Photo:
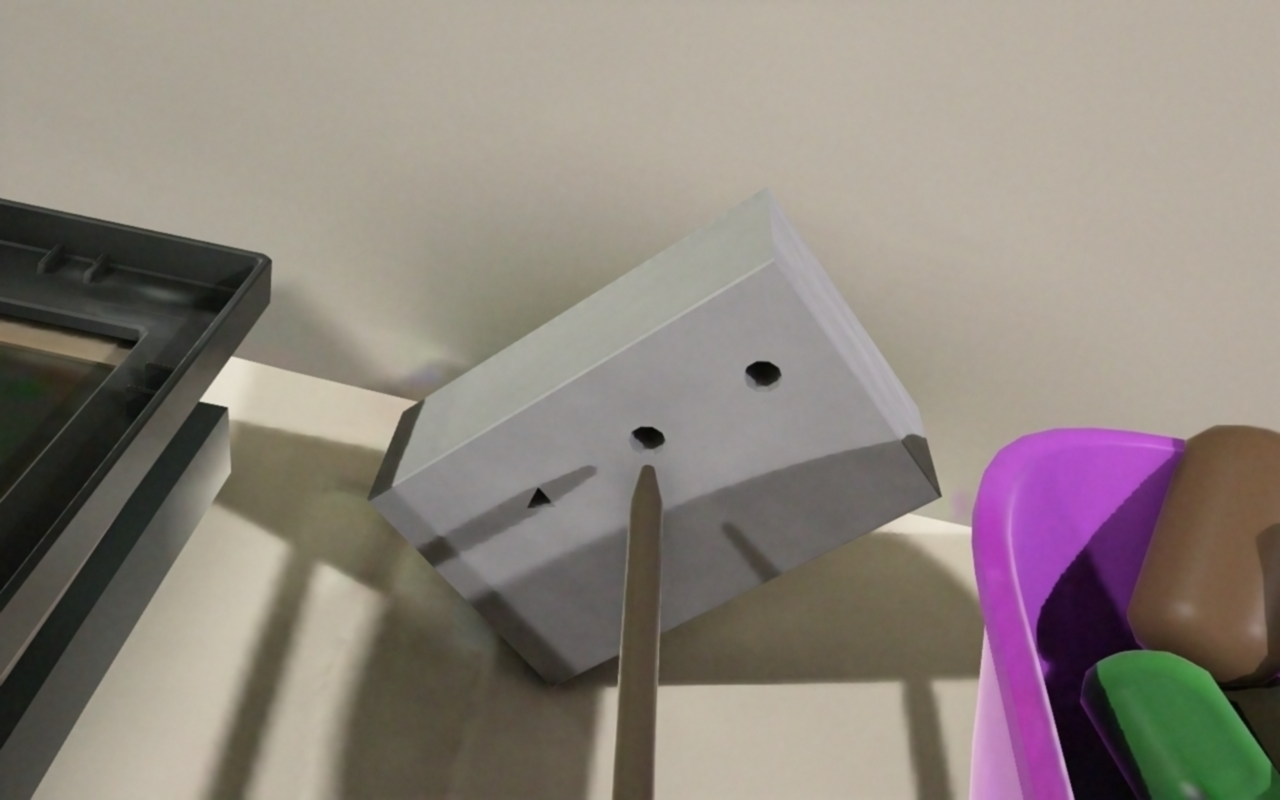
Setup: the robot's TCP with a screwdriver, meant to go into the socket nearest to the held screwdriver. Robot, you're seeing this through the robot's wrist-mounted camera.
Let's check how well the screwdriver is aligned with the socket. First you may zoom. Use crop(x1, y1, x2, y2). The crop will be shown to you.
crop(530, 400, 730, 600)
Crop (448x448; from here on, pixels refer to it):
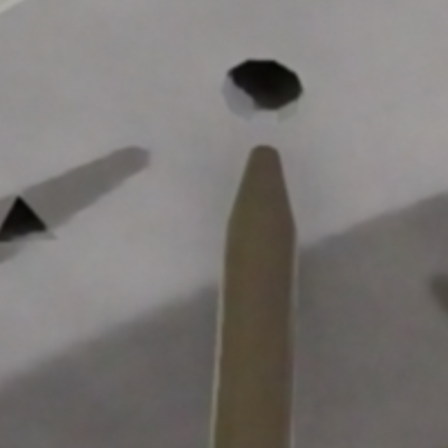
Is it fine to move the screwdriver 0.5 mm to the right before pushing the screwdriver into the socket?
Not yet. That move goes the wrong way. Tilt the screwdriver's back end 3° toward the viewer, pivoting on its leading end. Shift the screwdriver 0.5 mm to the left. Then push it straight in.
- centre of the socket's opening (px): (262, 92)
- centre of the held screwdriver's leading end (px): (264, 157)
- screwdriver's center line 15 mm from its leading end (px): (258, 289)
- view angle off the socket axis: 34°
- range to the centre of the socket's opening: 21.1 cm
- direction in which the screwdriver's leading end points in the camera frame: [0.03, -0.58, 0.82]
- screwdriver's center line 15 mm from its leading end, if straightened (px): (254, 279)
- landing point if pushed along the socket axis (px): (269, 90)
